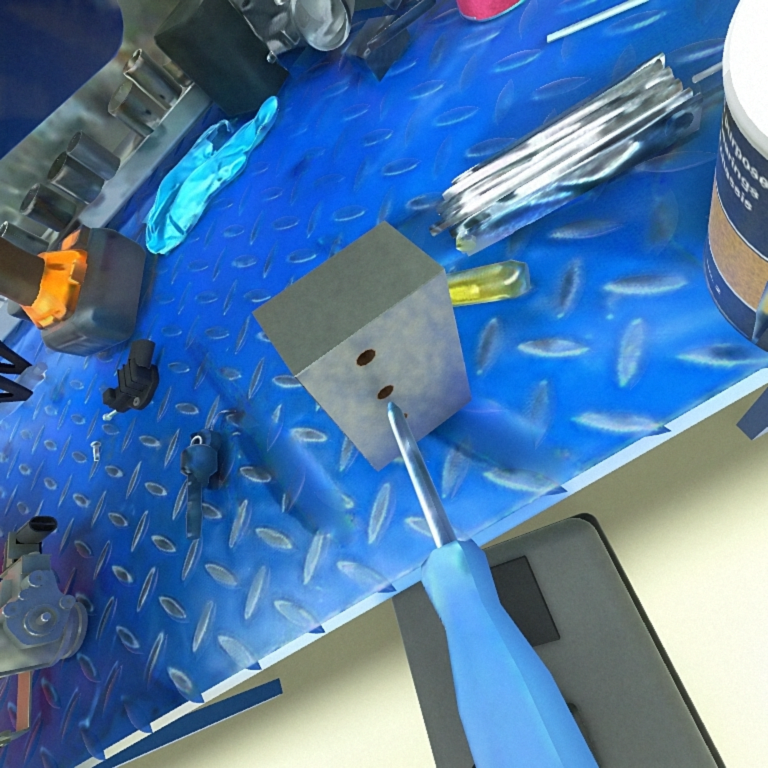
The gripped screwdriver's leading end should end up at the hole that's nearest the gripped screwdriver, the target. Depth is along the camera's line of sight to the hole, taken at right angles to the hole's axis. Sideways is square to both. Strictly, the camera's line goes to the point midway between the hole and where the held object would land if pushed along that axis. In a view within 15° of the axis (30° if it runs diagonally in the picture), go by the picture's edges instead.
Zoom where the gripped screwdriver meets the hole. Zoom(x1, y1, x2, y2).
zoom(350, 350, 450, 450)
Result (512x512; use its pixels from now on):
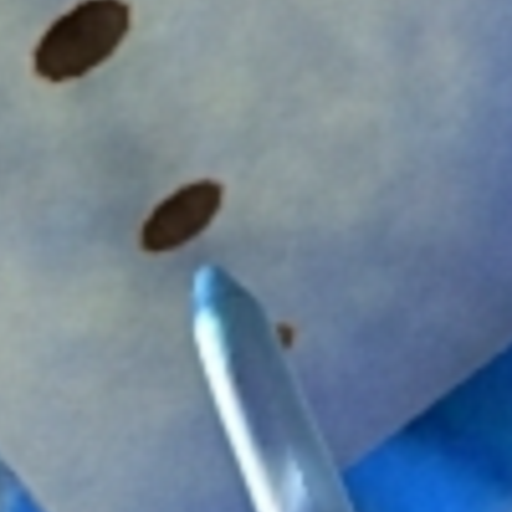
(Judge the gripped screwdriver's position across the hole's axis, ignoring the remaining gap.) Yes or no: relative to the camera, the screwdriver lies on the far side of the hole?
Yes
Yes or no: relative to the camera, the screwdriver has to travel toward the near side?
Yes
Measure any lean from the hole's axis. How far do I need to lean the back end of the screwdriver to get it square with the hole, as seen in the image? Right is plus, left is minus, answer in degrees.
10.0°
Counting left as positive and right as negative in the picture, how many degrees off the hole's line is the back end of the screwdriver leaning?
10.0°
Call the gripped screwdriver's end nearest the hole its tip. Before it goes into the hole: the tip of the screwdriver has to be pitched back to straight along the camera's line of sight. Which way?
Toward the lens
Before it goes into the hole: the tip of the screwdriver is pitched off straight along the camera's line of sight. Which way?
Away from the lens
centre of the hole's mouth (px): [180, 217]
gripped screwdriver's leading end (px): [209, 275]
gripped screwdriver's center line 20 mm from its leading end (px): [276, 437]
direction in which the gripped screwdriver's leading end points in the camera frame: [-0.22, -0.52, 0.82]
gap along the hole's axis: 1.2 mm
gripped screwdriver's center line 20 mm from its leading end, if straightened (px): [360, 461]
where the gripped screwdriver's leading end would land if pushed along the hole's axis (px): [200, 265]
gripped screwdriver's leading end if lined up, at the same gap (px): [189, 227]
